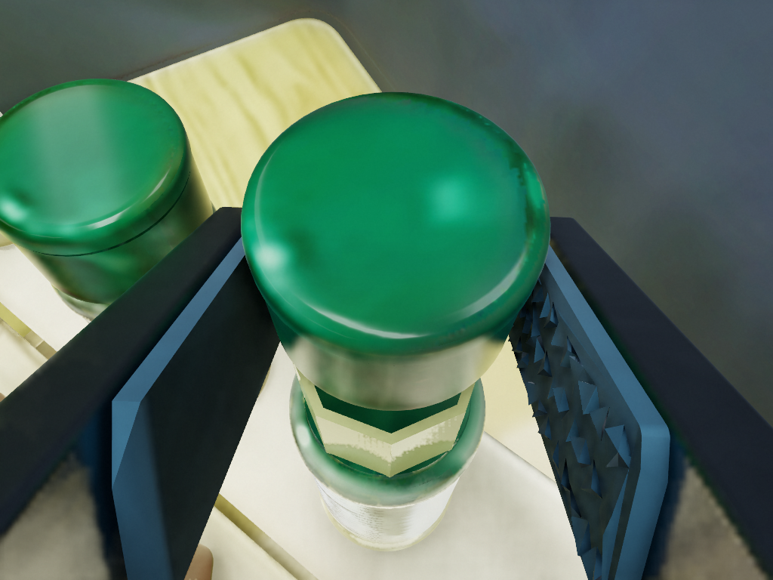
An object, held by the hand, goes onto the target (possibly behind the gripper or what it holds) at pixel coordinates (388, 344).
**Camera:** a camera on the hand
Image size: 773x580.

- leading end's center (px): (392, 294)
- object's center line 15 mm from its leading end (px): (394, 240)
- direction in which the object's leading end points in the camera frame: [-0.01, 0.45, 0.89]
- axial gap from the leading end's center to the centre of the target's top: 3.9 mm
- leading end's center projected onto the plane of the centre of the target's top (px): (392, 307)
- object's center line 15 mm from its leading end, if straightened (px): (393, 237)

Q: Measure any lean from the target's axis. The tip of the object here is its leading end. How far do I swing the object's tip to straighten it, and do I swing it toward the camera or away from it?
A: 2°, toward the camera

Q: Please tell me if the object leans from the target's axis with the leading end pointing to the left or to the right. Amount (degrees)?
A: 0°

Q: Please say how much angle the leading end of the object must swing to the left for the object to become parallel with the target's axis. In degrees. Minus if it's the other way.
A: 0

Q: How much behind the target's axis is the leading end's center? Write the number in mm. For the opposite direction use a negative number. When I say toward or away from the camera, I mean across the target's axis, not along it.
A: 6.1

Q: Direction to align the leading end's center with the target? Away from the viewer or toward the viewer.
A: toward
